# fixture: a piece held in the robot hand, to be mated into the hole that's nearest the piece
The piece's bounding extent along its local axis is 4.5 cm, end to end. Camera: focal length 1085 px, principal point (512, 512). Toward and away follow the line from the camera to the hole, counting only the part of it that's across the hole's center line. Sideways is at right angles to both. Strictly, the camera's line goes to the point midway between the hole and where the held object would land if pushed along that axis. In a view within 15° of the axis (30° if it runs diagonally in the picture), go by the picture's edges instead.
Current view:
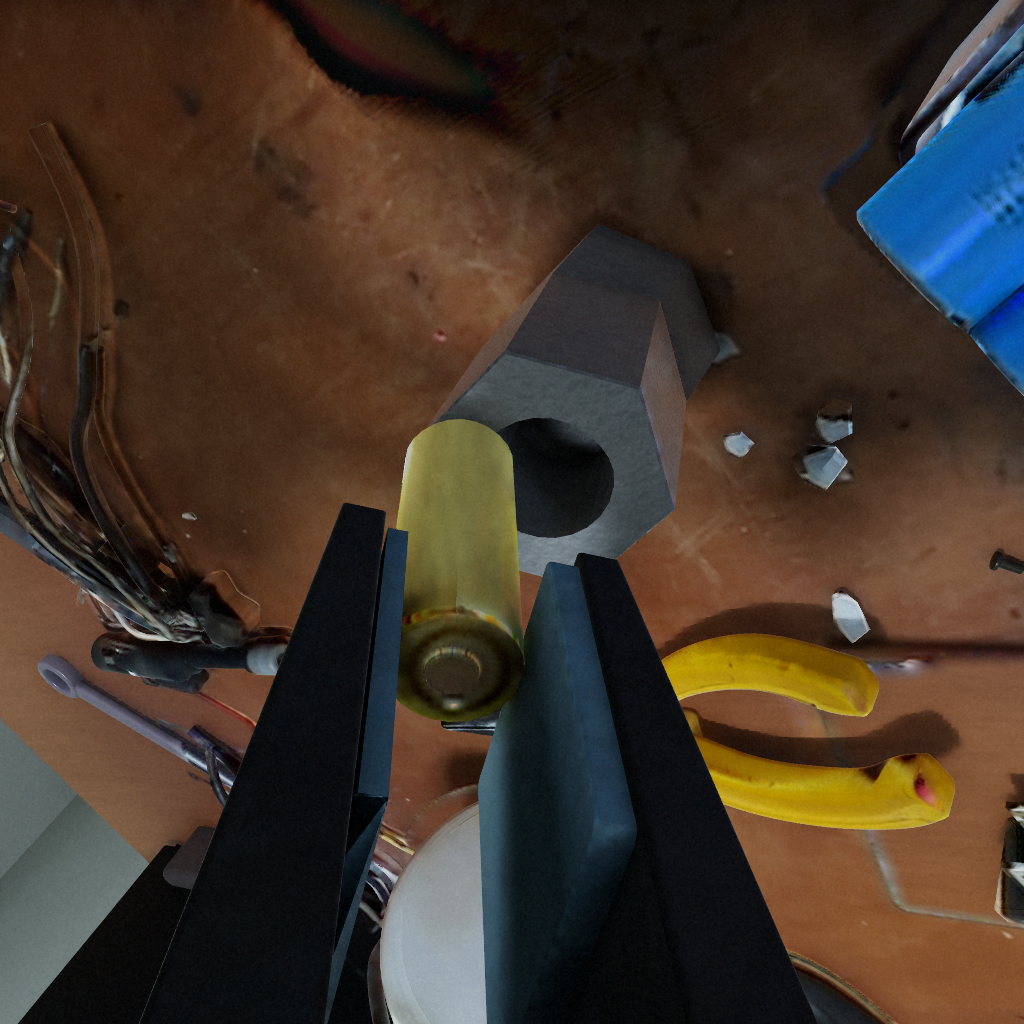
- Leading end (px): (459, 460)
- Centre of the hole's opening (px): (544, 476)
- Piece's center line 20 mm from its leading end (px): (456, 538)
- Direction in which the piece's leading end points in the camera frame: [-0.03, -0.49, 0.87]
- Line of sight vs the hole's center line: 25 degrees
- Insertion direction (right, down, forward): [0.18, -0.43, 0.88]
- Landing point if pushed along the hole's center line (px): (466, 448)
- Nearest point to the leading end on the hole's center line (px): (539, 489)
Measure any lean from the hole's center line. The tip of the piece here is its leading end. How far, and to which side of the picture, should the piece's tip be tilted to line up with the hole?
12° to the right
